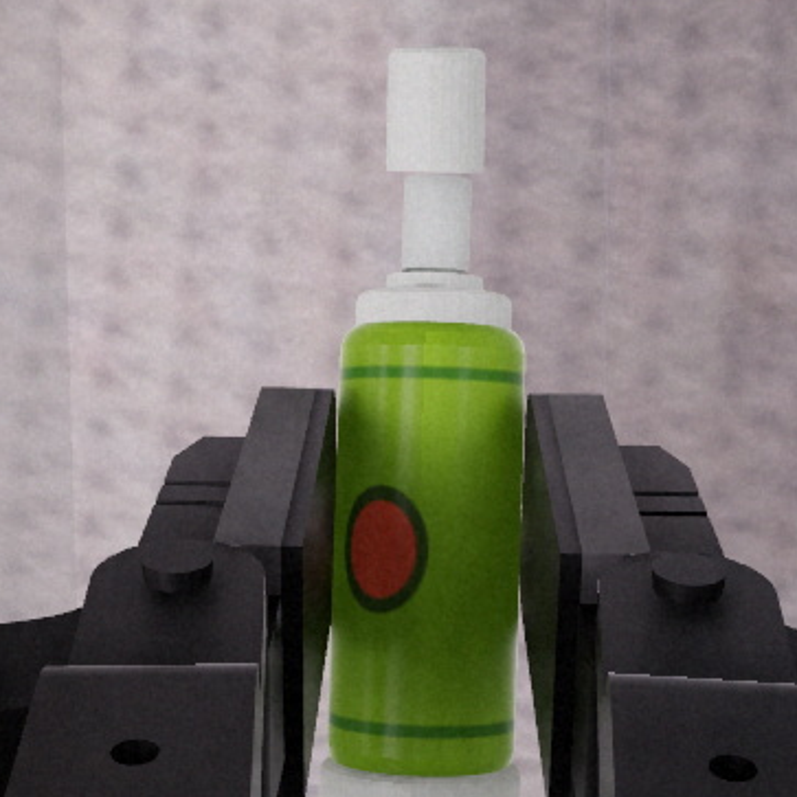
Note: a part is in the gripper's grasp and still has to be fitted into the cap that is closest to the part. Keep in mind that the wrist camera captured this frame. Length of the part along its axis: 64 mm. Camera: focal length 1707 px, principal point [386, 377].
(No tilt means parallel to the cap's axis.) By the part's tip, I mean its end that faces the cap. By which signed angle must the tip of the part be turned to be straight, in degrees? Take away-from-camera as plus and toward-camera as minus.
-11°

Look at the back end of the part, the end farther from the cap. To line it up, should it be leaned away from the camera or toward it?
Away

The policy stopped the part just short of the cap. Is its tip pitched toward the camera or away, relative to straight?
Its tip is pitched away from the camera.
